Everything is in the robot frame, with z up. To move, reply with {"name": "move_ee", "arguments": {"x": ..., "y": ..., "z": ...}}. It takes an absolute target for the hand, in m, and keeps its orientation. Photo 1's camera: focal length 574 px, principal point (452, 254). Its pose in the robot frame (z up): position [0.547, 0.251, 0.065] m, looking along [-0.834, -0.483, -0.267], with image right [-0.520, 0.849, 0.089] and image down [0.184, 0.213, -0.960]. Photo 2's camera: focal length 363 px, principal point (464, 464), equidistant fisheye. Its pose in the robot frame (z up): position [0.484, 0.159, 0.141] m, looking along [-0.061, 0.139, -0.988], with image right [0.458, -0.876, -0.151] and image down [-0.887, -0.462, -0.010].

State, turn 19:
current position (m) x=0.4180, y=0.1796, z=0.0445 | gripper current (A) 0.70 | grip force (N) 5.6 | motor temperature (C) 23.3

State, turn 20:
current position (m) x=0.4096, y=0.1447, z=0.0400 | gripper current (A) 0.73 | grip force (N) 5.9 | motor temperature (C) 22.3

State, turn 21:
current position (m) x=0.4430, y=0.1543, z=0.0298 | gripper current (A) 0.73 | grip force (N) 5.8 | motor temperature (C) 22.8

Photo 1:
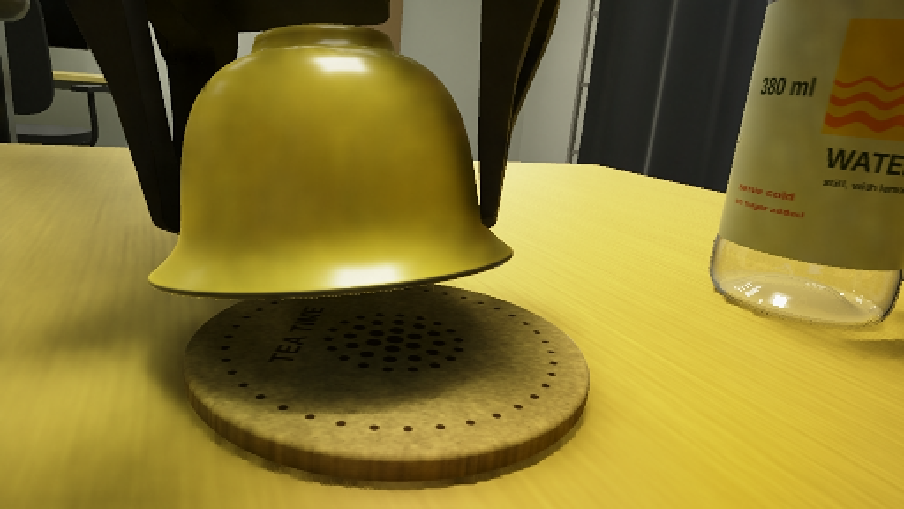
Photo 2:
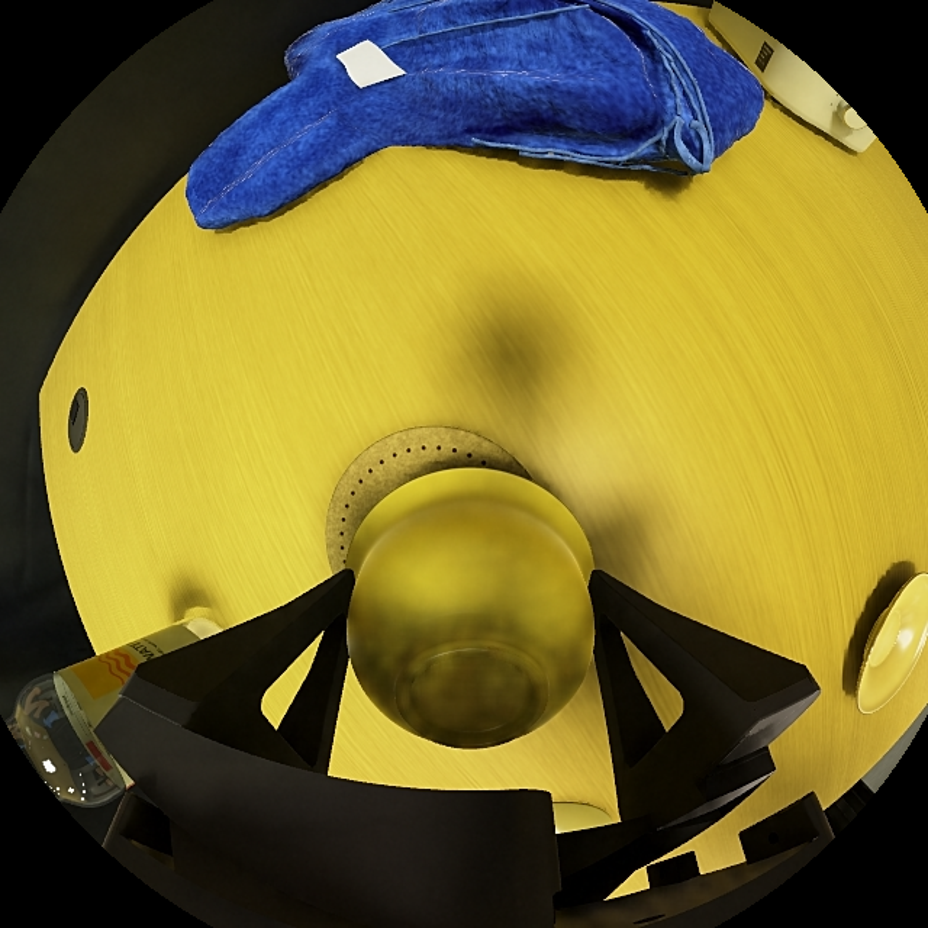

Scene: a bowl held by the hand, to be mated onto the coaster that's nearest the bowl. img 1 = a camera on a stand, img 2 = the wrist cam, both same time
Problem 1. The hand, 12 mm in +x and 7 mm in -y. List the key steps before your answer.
Now at x=0.4430, y=0.1543, z=0.0298
Move by x=0.0120, y=-0.0070, z=0.0000
x: 0.4430 + 0.0120 = 0.4550
y: 0.1543 - 0.0070 = 0.1473
z: 0.0298 + 0.0000 = 0.0298
Final answer: {"name": "move_ee", "arguments": {"x": 0.4550, "y": 0.1473, "z": 0.0298}}
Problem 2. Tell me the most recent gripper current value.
0.73 A
